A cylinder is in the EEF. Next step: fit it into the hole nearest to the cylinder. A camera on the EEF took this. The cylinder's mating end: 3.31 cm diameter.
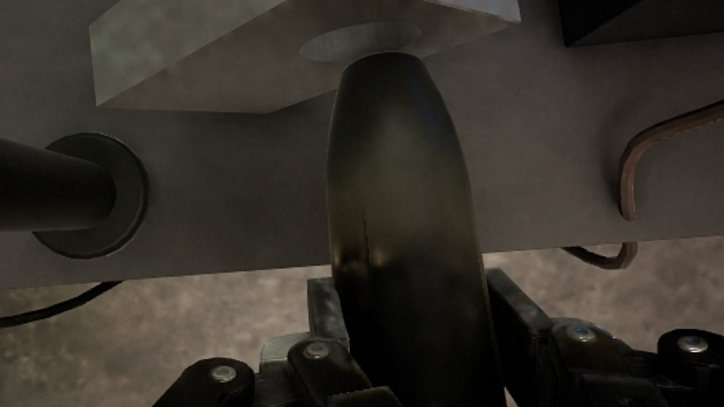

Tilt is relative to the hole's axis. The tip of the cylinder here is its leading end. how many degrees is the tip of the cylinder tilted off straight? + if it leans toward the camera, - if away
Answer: -15°

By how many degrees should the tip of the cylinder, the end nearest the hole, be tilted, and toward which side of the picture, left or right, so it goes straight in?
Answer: 2° to the left

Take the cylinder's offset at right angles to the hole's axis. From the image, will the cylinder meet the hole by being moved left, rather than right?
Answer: Yes

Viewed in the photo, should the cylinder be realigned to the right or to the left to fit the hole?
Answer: Left

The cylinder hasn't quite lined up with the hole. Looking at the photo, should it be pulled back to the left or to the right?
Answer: It should be pulled back to the left.

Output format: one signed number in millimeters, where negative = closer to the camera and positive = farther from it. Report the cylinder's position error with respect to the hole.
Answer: 9.5

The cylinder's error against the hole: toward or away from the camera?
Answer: Away
